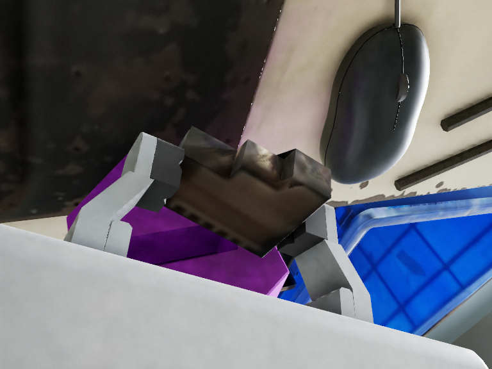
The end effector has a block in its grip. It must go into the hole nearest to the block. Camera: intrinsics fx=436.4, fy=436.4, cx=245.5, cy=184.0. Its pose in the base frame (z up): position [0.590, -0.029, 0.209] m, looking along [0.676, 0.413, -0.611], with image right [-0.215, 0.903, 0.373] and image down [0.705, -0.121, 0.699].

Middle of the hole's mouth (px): [179, 244]
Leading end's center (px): [211, 215]
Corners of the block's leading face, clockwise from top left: [161, 172], [266, 229], [262, 259], [148, 199]
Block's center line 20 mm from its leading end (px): [238, 184]
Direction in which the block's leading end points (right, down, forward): [-0.52, 0.60, 0.61]
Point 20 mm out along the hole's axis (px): [185, 214]
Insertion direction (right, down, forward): [-0.22, 0.71, 0.68]
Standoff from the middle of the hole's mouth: 29.1 mm
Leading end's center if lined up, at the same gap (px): [187, 198]
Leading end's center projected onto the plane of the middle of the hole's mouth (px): [200, 260]
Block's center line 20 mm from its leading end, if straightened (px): [221, 178]

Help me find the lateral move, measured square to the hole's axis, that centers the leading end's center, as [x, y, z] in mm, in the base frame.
[0.0, -6.5, -10.3]

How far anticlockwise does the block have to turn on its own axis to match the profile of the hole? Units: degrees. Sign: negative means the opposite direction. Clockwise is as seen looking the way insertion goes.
32

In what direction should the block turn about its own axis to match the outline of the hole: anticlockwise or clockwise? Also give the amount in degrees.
32° anticlockwise

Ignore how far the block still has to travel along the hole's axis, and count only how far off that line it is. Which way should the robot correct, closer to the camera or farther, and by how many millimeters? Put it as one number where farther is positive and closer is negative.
+6.3 mm

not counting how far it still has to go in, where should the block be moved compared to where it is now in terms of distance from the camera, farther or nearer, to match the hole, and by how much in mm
farther, 6.3 mm

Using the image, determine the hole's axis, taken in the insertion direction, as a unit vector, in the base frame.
[1.00, 0.00, 0.00]

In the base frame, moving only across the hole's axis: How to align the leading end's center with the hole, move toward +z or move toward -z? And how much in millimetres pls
10.3 mm -z

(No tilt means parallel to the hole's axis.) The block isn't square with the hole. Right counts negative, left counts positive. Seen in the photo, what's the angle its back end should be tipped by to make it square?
19°

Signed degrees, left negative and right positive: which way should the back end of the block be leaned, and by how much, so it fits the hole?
-19°

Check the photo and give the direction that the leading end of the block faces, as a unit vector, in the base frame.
[0.95, -0.29, -0.14]

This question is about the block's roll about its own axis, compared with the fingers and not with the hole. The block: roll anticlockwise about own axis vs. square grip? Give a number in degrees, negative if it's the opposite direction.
-13
